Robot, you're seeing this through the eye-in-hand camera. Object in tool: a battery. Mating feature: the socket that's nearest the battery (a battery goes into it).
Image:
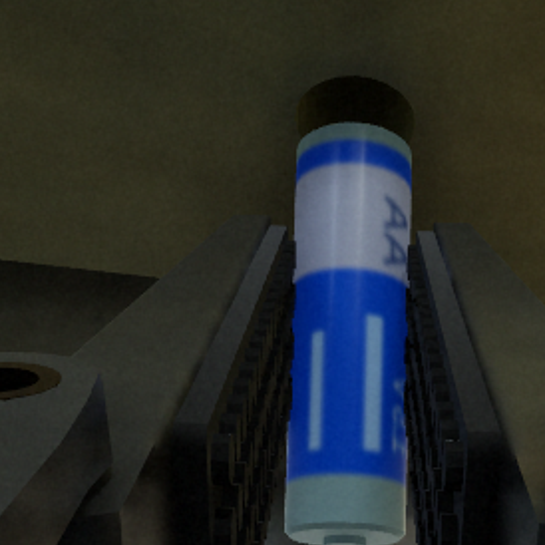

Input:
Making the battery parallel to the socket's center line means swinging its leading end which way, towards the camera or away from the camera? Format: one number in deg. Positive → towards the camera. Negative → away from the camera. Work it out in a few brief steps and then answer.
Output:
If it were straight, the battery would be seen about 48° from end-on
It's seen about 61° from end-on
Its tail end leans 61 - 48 = 13° away from the camera, so its leading end points towards the camera
Answer: -13
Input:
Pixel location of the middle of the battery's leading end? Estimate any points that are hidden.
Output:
(354, 150)
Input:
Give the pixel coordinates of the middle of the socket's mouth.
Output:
(355, 122)
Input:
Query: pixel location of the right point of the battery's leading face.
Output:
(411, 153)
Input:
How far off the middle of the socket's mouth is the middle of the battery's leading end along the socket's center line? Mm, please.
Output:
4.0 mm
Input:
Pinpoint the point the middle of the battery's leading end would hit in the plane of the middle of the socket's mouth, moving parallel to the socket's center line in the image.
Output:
(355, 124)
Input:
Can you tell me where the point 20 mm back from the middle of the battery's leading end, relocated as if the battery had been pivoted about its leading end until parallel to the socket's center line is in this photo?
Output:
(348, 289)
